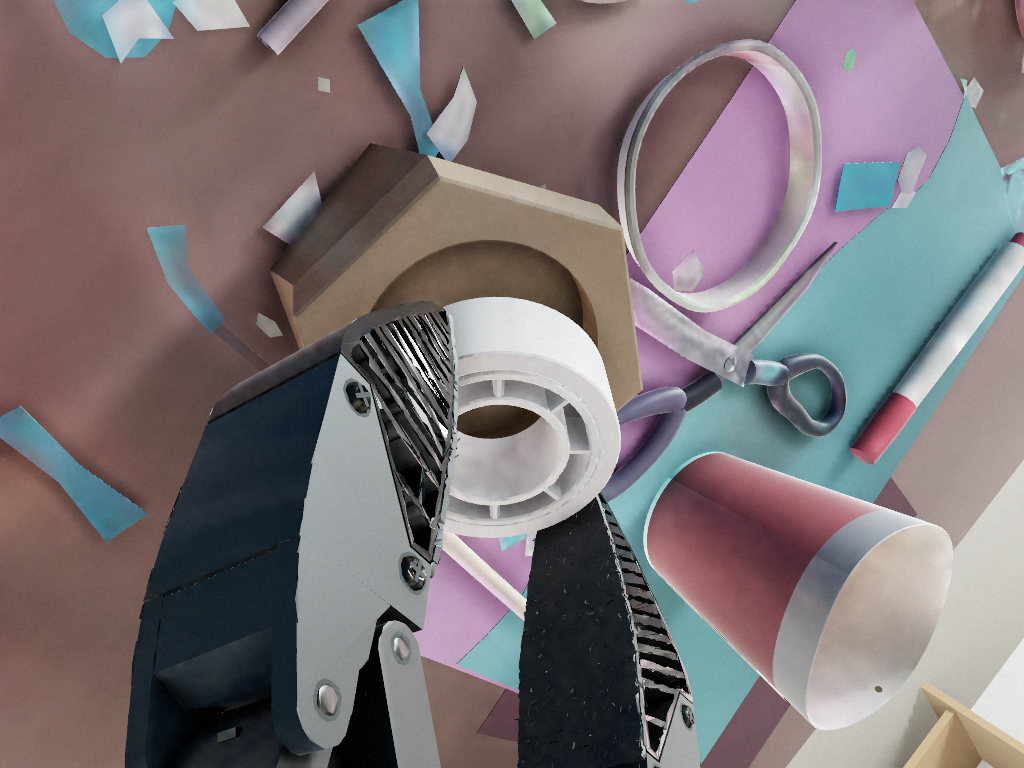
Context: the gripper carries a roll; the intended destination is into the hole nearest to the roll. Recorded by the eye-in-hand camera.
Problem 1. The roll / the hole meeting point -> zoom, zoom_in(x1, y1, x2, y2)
zoom_in(230, 140, 630, 540)
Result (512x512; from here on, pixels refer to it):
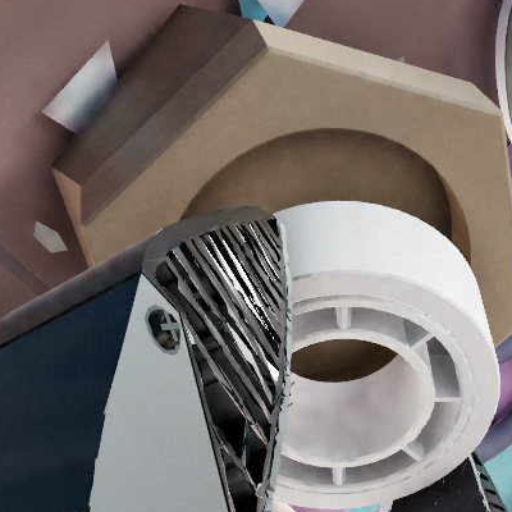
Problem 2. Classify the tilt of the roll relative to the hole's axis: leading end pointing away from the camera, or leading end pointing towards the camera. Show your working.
Leading end at (335, 325)
20 mm back along its center line: (342, 401)
If it were straight, that would be at (360, 384)
The difference has a component of 9.4 px away from the camera
At about 5.06 px/mm, that's 9.4 / 5.06 = 1.9 mm
Its rear end leans asin(1.9 / 20) = 5° that way, so its leading end points towards the camera
Final answer: towards
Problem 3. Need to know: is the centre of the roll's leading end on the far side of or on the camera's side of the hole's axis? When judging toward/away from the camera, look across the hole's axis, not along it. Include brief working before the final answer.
Leading end at (335, 325), hole at (322, 277)
Gap along the axis ≈ 12.3 mm
Pushed straight in, it lands at (322, 293)
Its miss has a component of 15.1 px away from the camera
Scale that way ≈ 4.69 px/mm
Offset = 15.1 / 4.69 = 3.2 mm
Final answer: far side
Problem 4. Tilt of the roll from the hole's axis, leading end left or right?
right
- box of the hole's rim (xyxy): [165, 128, 470, 406]
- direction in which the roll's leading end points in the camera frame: [-0.07, -0.61, 0.79]
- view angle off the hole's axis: 29°
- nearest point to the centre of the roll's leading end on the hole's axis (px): (335, 308)
